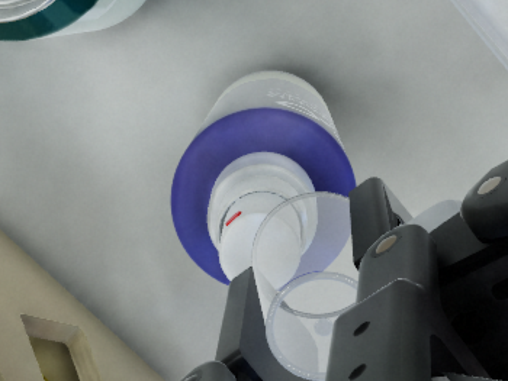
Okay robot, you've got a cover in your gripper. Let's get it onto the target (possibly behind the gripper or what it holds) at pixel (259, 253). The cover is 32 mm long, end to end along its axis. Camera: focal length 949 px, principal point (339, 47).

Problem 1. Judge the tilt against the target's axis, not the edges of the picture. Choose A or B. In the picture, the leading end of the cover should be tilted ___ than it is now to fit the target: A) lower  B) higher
A
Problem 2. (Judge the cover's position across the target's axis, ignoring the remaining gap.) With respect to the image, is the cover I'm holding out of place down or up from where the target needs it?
up
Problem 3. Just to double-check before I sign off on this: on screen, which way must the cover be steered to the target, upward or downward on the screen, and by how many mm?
Downward, 4.6 mm
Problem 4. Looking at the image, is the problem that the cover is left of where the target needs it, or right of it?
It's right of it.
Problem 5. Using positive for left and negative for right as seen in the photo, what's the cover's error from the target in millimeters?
-11.9 mm
